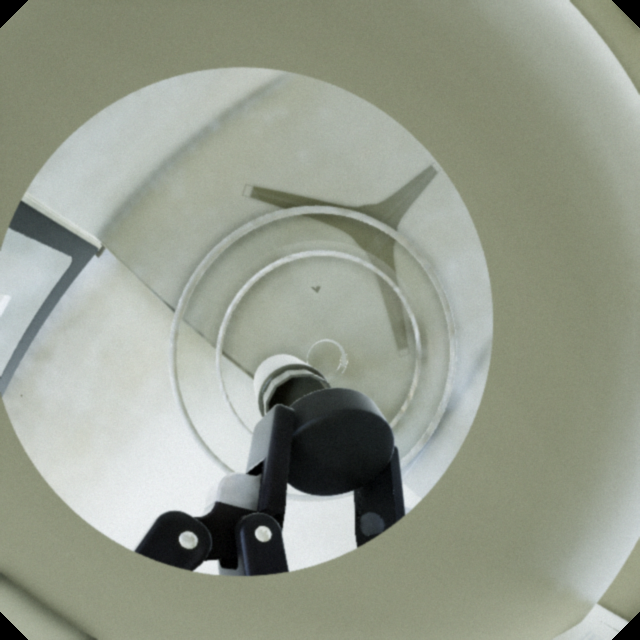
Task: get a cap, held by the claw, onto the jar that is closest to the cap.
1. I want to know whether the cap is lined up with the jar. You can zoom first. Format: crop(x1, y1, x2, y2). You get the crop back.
crop(230, 320, 410, 500)
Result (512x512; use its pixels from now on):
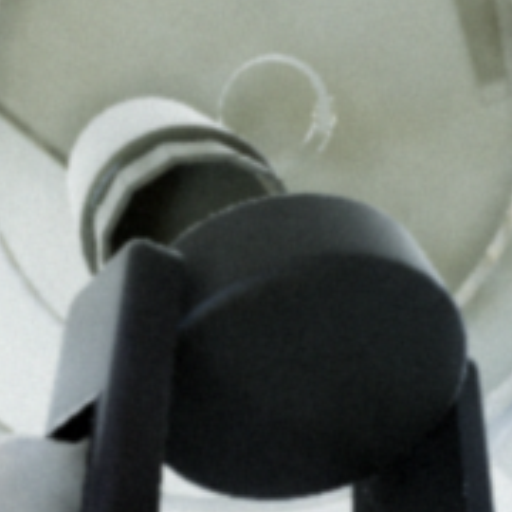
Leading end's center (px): x=281, y=317
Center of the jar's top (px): x=205, y=254
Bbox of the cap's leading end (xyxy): [127, 187, 424, 422]
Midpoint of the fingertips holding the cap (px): x=288, y=318
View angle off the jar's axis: 20 degrees
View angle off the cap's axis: 41 degrees
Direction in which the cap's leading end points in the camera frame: [-0.20, -0.30, 0.93]
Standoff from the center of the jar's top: 33 mm
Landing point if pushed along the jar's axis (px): x=227, y=253
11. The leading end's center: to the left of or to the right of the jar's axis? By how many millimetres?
Right, 4 mm
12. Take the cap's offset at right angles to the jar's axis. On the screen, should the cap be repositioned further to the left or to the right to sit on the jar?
It should be repositioned further to the left.
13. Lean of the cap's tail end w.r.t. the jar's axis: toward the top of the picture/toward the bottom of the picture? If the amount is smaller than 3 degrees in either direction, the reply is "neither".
Down
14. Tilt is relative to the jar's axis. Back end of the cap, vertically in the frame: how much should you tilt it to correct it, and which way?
18°, up
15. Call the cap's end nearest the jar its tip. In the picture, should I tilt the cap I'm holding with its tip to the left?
Yes
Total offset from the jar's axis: 4 mm
